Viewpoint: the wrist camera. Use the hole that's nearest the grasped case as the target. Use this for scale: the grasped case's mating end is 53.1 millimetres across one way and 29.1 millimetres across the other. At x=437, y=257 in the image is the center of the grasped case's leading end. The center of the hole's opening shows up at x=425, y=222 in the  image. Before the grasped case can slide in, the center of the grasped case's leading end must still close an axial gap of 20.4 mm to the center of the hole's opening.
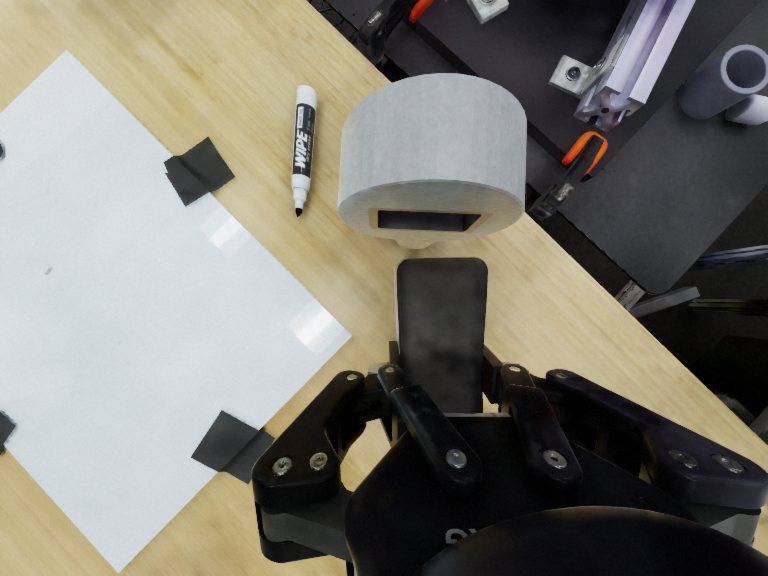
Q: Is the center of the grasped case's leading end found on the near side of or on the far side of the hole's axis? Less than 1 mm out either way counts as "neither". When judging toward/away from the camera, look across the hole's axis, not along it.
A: far side
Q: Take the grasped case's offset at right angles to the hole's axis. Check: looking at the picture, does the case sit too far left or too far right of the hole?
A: Too far right
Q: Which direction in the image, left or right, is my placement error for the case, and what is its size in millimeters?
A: Right, 8.4 mm
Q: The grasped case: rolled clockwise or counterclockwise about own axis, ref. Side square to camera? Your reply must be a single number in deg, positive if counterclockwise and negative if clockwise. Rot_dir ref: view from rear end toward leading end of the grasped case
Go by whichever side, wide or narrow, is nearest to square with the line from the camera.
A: -11
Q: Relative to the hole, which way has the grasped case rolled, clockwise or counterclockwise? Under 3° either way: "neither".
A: neither
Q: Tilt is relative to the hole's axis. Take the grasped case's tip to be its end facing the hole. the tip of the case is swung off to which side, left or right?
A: left
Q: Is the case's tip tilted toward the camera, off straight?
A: Yes.
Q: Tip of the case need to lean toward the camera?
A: No
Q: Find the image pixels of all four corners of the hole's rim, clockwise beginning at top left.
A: x=375, y=210, x=484, y=214, x=464, y=231, x=378, y=228
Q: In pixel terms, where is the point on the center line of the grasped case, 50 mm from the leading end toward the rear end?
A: x=437, y=337
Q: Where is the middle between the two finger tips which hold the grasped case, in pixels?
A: x=433, y=352
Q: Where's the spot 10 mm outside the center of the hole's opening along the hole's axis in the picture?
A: x=424, y=238
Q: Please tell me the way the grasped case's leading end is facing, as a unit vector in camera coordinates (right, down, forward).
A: [-0.01, -1.00, -0.09]
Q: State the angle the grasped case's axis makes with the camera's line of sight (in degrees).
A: 88°
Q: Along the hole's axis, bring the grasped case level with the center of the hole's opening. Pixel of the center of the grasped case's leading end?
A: x=439, y=224
